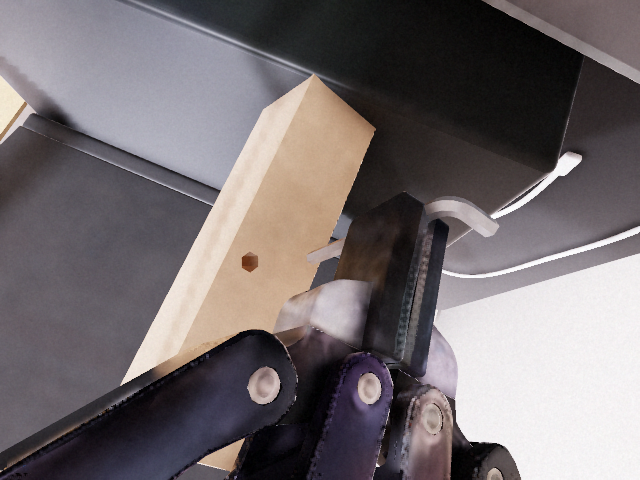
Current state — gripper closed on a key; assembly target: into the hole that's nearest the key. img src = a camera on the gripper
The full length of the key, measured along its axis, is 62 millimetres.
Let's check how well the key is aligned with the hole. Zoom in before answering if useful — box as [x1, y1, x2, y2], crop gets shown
[220, 160, 380, 320]
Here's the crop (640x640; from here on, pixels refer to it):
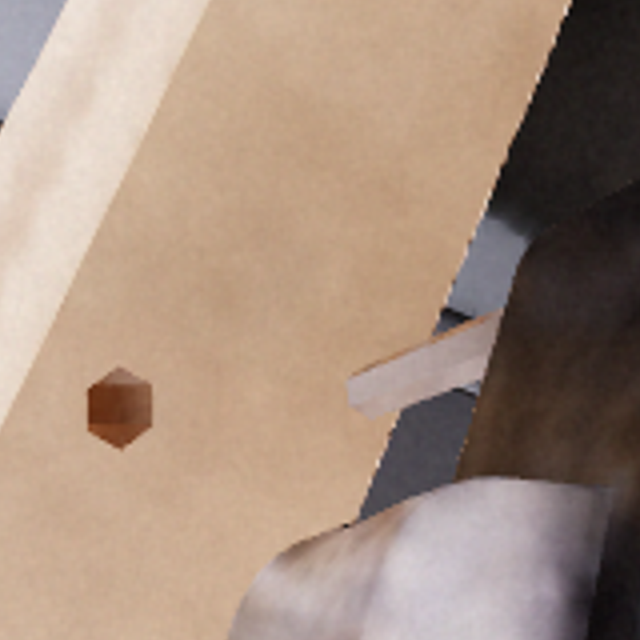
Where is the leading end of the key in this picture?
(367, 392)
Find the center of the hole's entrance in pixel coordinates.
(120, 408)
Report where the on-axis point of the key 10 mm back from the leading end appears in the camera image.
(432, 367)
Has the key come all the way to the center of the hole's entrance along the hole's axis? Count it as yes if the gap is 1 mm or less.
no
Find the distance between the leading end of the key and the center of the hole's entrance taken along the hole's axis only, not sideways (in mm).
29.5
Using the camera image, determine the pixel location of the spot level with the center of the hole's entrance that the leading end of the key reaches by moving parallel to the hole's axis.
(205, 394)
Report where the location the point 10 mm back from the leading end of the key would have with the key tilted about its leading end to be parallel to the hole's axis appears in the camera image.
(436, 391)
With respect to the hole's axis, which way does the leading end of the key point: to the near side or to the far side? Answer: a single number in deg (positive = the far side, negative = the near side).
1
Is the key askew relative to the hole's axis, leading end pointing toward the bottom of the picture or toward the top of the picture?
down
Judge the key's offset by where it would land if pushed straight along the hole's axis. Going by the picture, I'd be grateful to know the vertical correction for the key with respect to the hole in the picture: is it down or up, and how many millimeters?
Down, 1.3 mm
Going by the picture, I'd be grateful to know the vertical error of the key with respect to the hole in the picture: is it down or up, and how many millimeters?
Up, 1.3 mm
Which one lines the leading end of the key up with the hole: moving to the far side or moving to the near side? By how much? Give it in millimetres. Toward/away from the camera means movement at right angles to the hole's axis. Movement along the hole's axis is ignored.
8.8 mm to the near side
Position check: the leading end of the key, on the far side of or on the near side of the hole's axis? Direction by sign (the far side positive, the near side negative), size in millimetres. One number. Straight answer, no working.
8.8
